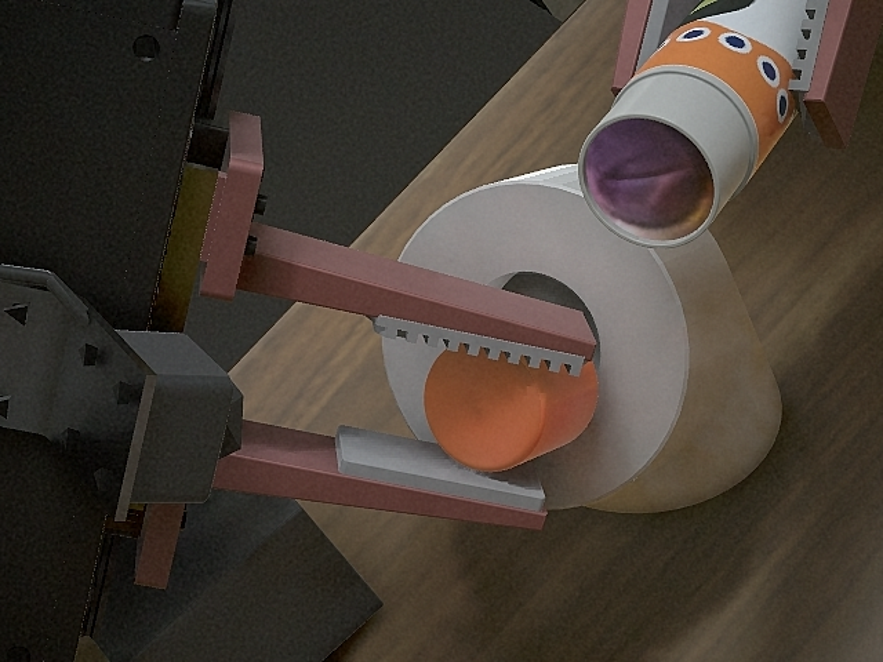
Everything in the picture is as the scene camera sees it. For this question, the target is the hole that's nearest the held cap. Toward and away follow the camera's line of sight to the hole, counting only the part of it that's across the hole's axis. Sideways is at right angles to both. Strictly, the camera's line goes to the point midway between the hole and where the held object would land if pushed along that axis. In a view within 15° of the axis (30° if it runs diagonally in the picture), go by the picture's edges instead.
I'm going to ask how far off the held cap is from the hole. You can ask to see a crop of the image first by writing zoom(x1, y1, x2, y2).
zoom(380, 170, 740, 530)
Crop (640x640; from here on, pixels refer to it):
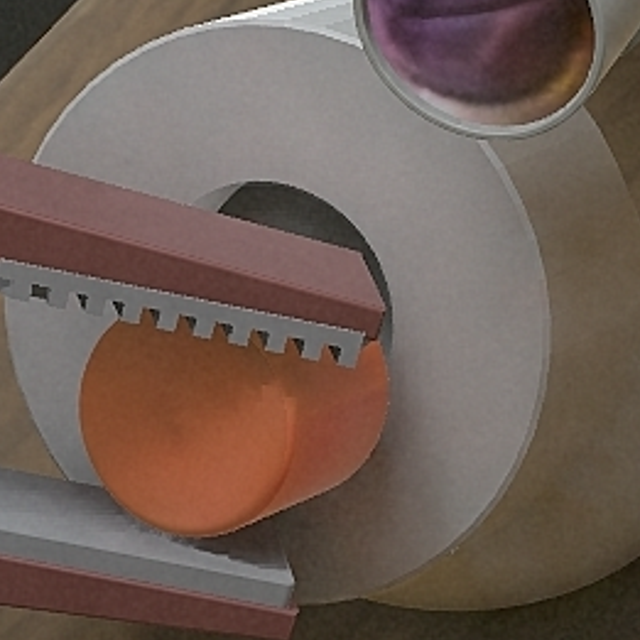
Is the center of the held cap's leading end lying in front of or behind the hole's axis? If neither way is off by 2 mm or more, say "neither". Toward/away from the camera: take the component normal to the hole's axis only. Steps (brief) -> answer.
Leading end at (280, 380), hole at (266, 315)
Gap along the axis ≈ 4.6 mm
Pushed straight in, it lands at (296, 372)
Its miss has a component of 3.6 px toward the viewer
Scale that way ≈ 7.78 px/mm
Offset = 3.6 / 7.78 = 0.5 mm
Answer: neither
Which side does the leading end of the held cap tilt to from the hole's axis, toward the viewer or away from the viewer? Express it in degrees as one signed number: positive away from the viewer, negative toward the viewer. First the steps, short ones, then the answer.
Leading end at (280, 380)
20 mm back along its center line: (200, 412)
If it were straight, that would be at (208, 414)
The difference has a component of 7.1 px away from the viewer
At about 8.07 px/mm, that's 7.1 / 8.07 = 0.9 mm
Its rear end leans asin(0.9 / 20) = 3° that way, so its leading end points toward the viewer
Answer: -3
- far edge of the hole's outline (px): (156, 366)
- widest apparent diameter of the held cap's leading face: 238 px
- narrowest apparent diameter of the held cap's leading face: 208 px
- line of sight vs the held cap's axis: 29°
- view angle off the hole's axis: 26°
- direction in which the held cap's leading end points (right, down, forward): [0.48, -0.16, 0.86]
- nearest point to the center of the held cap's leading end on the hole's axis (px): (250, 322)
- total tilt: 3°
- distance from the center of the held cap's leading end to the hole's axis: 7.4 mm
